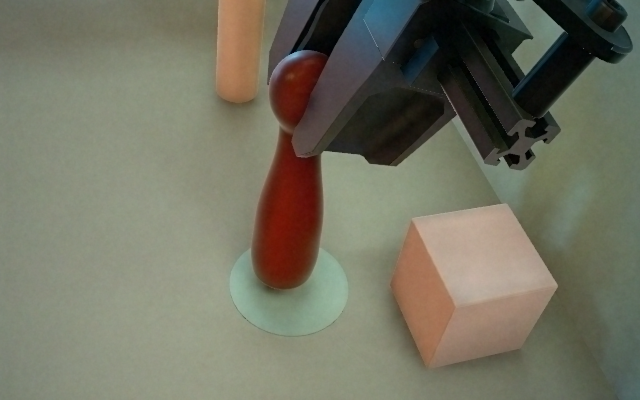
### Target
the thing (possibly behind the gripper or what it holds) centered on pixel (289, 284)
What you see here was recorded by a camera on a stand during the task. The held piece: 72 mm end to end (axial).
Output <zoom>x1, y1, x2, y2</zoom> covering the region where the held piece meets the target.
<zoom>160, 140, 420, 400</zoom>
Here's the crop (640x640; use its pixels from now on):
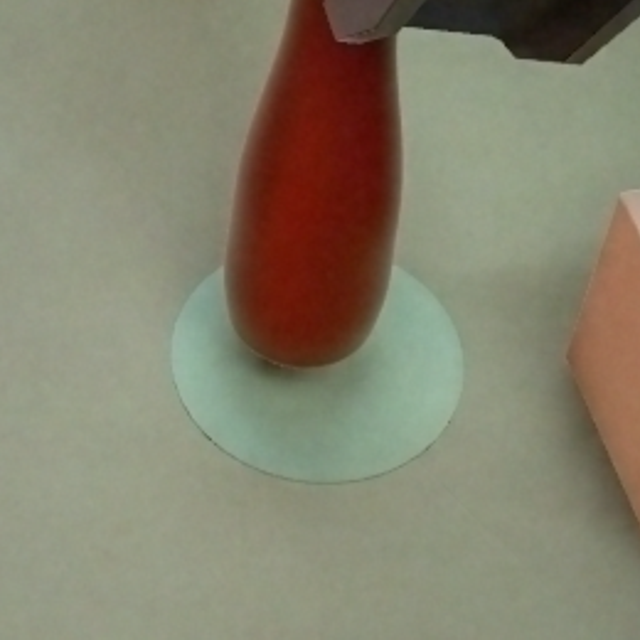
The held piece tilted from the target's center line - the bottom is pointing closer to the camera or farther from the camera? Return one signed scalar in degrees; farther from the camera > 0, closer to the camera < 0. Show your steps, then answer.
Bottom at [300, 313]
30 mm back along its center line: [326, 130]
If it were straight, that would be at [327, 137]
The difference has a component of 6.5 px farther from the camera
At about 7.0 px/mm, that's 6.5 / 7.0 = 0.9 mm
Its back end leans asin(0.9 / 30) = 2° that way, so its bottom points closer to the camera
Answer: -2
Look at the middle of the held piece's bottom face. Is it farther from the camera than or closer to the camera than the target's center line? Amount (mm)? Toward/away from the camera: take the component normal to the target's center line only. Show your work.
Bottom at [300, 313], target at [318, 354]
Gap along the axis ≈ 3.1 mm
Pushed straight on, it lands at [298, 329]
Its miss has a component of 22.0 px farther from the camera
Scale that way ≈ 6.93 px/mm
Offset = 22.0 / 6.93 = 3.2 mm
Answer: farther, 3.2 mm
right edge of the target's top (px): [464, 377]
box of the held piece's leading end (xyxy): [226, 256, 375, 373]
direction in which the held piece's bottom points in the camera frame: [-0.13, 0.70, 0.71]
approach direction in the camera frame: [-0.13, 0.67, 0.73]
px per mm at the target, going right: 8.7
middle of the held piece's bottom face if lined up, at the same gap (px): [321, 338]
